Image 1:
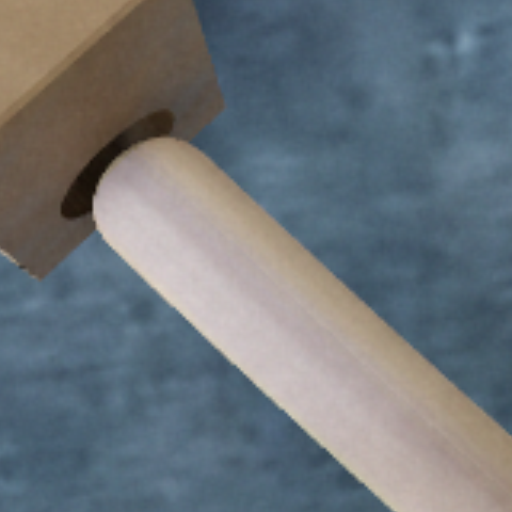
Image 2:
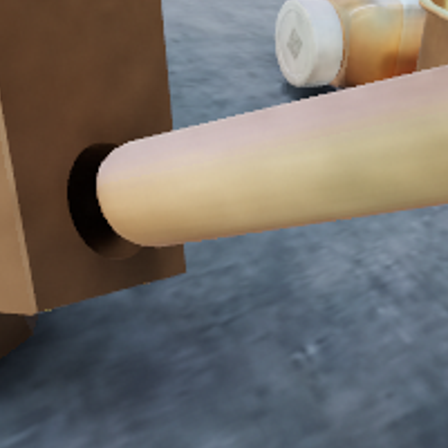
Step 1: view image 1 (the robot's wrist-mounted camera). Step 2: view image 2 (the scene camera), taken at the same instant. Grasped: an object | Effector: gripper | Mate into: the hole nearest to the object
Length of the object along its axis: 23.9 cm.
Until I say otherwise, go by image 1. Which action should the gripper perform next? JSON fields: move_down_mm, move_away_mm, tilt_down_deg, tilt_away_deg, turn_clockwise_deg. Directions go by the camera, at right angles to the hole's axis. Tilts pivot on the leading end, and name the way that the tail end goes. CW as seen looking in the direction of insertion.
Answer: {"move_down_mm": 0.1, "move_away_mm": 0.3, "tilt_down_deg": 1, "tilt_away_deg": 8, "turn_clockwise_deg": 0}
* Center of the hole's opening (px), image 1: (118, 164)
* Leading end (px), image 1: (127, 171)
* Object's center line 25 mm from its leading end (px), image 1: (281, 308)
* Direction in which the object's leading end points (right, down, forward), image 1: [-0.75, -0.65, 0.12]
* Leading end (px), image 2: (123, 200)
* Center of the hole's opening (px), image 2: (116, 202)
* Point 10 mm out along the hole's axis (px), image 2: (172, 202)
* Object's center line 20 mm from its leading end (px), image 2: (240, 178)
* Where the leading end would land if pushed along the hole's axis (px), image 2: (116, 200)
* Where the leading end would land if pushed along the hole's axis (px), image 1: (118, 163)
